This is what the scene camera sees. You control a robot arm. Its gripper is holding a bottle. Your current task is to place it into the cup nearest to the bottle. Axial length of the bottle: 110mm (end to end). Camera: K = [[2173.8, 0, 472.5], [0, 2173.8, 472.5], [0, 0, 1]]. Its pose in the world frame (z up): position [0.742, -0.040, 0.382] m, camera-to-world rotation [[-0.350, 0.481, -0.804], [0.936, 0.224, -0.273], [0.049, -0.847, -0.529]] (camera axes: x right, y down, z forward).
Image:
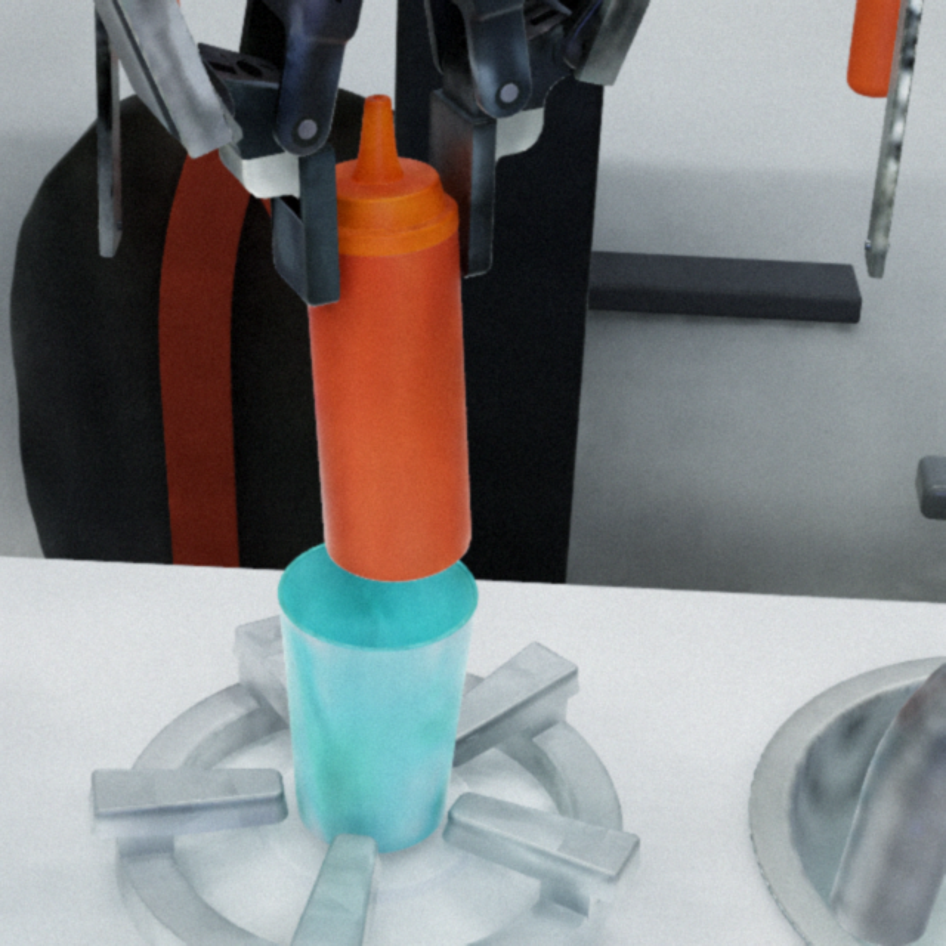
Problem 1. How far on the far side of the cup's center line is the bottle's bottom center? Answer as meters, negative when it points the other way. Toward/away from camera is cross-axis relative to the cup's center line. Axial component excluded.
+0.0028
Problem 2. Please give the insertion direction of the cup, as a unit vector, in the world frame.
[0.00, 0.00, -1.00]
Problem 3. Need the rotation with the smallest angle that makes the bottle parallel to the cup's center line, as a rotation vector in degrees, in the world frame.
[-4, -2, 0]
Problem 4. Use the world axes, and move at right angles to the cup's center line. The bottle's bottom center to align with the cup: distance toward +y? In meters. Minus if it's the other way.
-0.0031
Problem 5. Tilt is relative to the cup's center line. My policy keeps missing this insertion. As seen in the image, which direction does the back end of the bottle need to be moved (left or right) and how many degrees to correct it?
Right, 5 degrees
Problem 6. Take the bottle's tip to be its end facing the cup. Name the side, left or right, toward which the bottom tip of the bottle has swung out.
right
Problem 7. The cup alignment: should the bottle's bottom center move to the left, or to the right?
Left
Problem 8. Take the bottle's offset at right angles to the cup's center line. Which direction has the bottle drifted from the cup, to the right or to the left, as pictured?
It has drifted to the right.
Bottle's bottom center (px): (398, 542)
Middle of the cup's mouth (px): (378, 590)
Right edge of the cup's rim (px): (474, 593)
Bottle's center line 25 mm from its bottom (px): (393, 453)
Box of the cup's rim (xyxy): [282, 537, 473, 647]
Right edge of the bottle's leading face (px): (471, 540)
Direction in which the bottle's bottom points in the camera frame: [0.03, 0.84, 0.53]
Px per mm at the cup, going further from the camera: 2.4
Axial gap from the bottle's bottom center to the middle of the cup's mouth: 0.0121 m
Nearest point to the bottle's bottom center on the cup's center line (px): (379, 548)
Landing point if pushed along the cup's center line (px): (396, 584)
